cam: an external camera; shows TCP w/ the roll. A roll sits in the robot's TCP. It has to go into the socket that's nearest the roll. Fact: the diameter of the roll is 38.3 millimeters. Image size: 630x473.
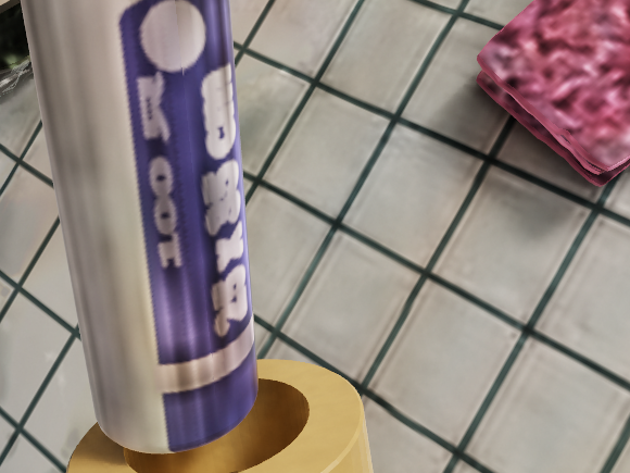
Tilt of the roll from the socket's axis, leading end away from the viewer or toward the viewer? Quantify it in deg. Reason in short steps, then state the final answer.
If it were straight, the roll would be seen about 65° from end-on
It's seen about 54° from end-on
Its tail end leans 65 - 54 = 11° toward the viewer, so its leading end points away from the viewer
Answer: 11° away
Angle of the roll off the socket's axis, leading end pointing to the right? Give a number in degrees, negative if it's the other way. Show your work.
Leading end at (180, 403)
50 mm back along its center line: (155, 204)
If it were straight, that would be at (138, 199)
The difference has a component of 16.0 px to the right
At about 4.68 px/mm, that's 16.0 / 4.68 = 3.4 mm
Its tail end leans asin(3.4 / 50) = 4° that way, so its leading end points to the left
Answer: -4
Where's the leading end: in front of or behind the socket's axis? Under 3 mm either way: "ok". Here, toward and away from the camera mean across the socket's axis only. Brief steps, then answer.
Leading end at (180, 403), socket at (217, 422)
Gap along the axis ≈ 3.9 mm
Pushed straight in, it lands at (183, 418)
Its miss has a component of 13.2 px away from the viewer
Scale that way ≈ 2.03 px/mm
Offset = 13.2 / 2.03 = 6.5 mm
Answer: Behind
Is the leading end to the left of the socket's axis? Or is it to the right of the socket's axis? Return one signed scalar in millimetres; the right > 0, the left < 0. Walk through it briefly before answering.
Leading end at (180, 403), socket at (217, 422)
Gap along the axis ≈ 3.9 mm
Pushed straight in, it lands at (183, 418)
Its miss has a component of 33.5 px to the left
Scale that way ≈ 4.32 px/mm
Offset = 33.5 / 4.32 = 7.8 mm
Answer: -7.8
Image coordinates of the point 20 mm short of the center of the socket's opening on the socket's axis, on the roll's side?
(202, 341)
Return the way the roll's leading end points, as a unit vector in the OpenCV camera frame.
[0.05, 0.95, 0.31]
